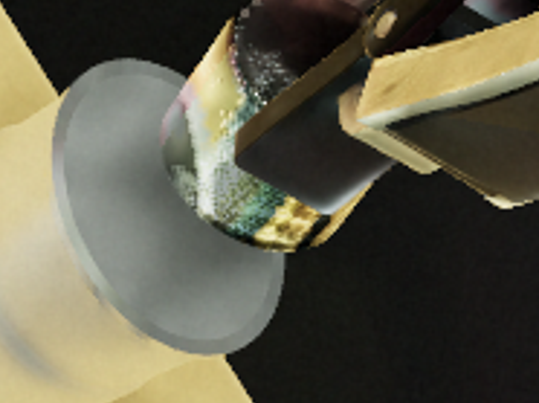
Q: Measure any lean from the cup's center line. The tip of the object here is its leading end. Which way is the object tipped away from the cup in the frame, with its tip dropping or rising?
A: dropping

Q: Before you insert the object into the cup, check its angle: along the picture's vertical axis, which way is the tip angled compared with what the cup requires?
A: Down

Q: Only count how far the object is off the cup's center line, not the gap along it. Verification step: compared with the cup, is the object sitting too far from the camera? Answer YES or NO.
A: YES

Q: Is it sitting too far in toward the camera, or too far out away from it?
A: Too far out away from it

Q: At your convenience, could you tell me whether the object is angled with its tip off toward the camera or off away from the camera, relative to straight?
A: Away

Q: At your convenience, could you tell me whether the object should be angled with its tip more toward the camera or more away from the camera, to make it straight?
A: Toward

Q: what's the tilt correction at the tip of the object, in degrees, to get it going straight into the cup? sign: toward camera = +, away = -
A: +9°
